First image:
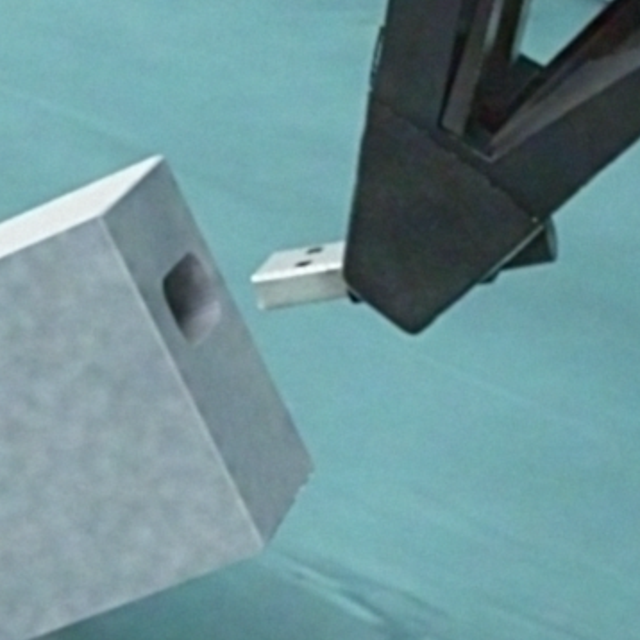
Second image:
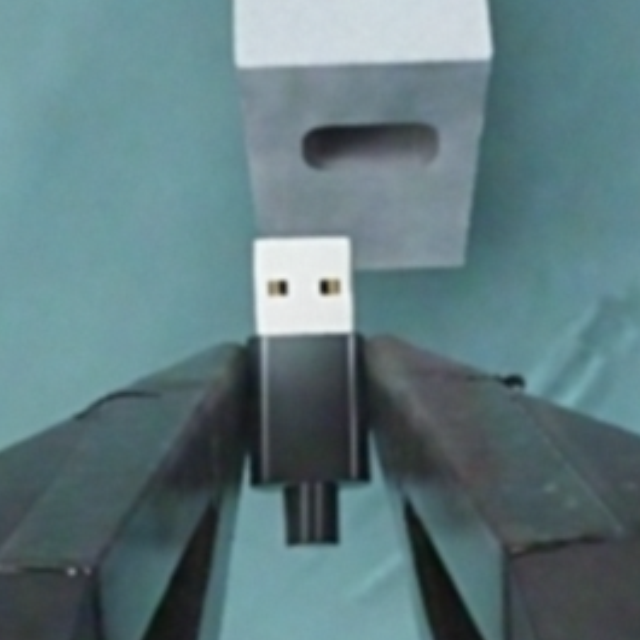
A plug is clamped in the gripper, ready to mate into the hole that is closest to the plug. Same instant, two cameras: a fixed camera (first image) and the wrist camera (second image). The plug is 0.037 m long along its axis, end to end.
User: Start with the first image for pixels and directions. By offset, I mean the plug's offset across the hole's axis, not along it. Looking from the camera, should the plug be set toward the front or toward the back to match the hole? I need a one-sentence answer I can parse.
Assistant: It should be set toward the back.
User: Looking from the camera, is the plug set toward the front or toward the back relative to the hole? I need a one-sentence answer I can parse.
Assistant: It is set toward the front.
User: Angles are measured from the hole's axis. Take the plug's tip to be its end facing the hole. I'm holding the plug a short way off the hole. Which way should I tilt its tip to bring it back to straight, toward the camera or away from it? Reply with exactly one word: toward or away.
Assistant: away
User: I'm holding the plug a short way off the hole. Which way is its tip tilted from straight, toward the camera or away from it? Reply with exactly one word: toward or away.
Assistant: toward
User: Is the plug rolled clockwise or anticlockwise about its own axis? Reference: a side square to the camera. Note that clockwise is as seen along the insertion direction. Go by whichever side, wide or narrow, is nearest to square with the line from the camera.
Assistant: Anticlockwise
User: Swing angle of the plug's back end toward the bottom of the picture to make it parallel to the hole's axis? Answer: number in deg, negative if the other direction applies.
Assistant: -13
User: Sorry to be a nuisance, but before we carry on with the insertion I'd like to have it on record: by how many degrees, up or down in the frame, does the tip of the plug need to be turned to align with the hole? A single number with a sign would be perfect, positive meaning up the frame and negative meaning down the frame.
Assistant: -13°
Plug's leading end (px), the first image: [267, 281]
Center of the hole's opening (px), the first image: [192, 299]
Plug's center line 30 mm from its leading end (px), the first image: [497, 245]
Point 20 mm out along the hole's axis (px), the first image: [326, 243]
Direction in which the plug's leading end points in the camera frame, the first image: [-0.95, 0.12, 0.28]
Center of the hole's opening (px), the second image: [370, 148]
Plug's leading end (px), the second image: [302, 245]
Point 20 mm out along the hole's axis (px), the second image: [379, 286]
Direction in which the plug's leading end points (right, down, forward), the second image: [-0.05, -0.98, 0.18]
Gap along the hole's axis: 13.9 mm
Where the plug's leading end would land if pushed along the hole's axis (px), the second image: [298, 150]
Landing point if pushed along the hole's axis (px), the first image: [173, 320]
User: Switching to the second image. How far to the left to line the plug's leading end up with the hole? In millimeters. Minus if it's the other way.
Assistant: -9.0
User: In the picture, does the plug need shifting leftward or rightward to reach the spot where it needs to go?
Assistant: It needs shifting rightward.
